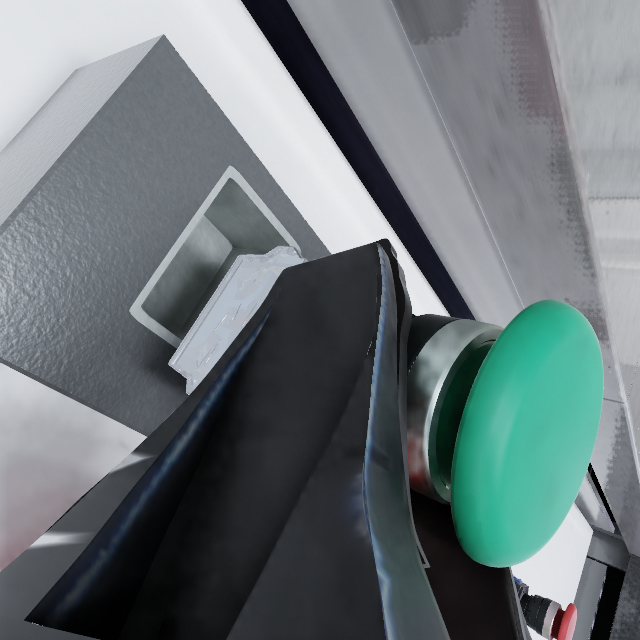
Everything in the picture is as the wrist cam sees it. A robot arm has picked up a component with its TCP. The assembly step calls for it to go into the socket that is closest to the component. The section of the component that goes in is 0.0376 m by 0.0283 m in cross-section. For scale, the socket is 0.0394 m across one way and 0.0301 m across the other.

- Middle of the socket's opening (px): (227, 276)
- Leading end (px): (245, 338)
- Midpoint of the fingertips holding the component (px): (395, 308)
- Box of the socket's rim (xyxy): [138, 174, 295, 371]
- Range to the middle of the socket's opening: 12.8 cm
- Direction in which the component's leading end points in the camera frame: [-0.67, -0.16, 0.72]
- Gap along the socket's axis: 0.0094 m
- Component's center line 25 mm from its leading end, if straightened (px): (322, 359)
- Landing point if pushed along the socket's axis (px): (221, 331)

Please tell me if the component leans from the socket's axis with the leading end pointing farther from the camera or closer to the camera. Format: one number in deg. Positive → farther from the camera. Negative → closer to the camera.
5.8

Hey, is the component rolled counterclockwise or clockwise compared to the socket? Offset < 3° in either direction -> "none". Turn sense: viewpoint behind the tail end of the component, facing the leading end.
none

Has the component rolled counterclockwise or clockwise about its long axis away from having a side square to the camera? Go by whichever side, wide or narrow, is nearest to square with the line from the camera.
Clockwise

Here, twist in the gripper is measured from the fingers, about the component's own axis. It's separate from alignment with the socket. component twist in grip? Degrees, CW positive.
-5.6°

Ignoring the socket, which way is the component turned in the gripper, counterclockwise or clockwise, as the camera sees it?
It's turned counterclockwise in the gripper.
